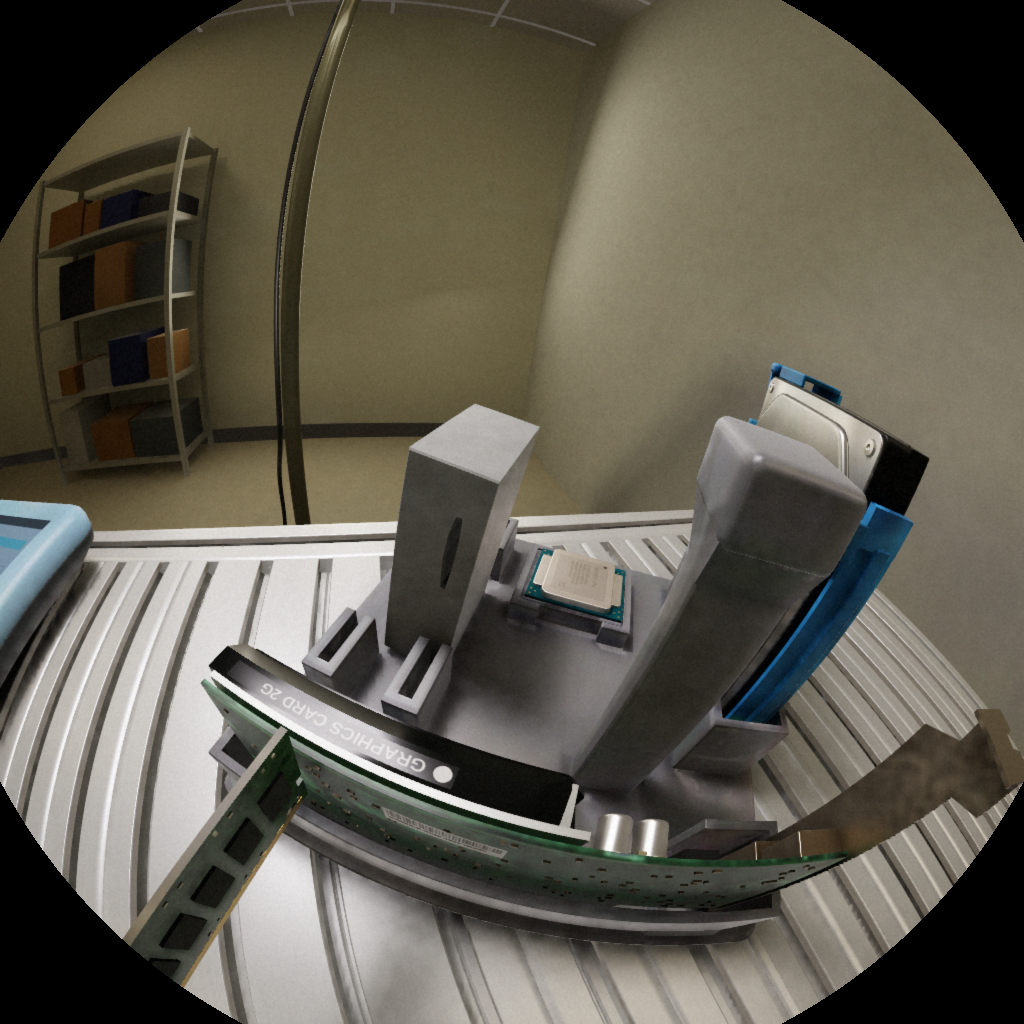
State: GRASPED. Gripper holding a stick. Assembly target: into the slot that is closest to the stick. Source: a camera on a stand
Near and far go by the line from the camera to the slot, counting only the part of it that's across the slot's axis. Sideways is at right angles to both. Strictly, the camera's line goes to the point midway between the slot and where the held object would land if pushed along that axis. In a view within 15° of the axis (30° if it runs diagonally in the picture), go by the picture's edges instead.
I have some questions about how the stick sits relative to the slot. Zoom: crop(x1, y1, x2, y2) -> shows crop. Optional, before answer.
crop(140, 450, 650, 960)
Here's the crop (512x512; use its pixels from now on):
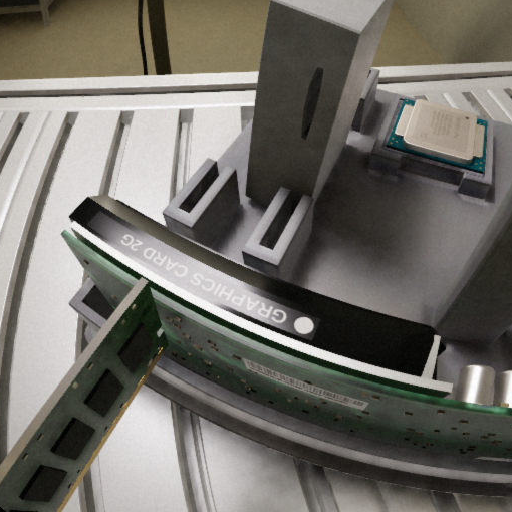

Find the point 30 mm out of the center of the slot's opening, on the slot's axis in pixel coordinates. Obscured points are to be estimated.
(271, 162)

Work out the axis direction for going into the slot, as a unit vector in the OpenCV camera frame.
[0.26, -0.46, 0.85]

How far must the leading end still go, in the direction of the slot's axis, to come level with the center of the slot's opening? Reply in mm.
86.2 mm

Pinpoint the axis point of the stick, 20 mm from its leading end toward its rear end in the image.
(102, 394)

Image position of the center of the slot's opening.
(310, 105)

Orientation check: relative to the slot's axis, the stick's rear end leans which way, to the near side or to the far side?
Near side

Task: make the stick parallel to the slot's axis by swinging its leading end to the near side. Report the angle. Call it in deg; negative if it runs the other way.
+5

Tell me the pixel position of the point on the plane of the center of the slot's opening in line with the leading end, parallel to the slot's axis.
(316, 88)

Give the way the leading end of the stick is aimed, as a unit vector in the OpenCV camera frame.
[0.23, -0.39, 0.89]

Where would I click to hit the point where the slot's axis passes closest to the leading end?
(160, 327)

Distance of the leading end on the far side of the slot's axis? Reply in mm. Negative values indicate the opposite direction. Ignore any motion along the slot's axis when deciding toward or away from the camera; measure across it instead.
-7.7

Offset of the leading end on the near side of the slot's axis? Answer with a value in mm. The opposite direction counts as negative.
+7.7

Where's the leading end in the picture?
(156, 316)

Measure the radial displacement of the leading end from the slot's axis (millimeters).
7.9 mm
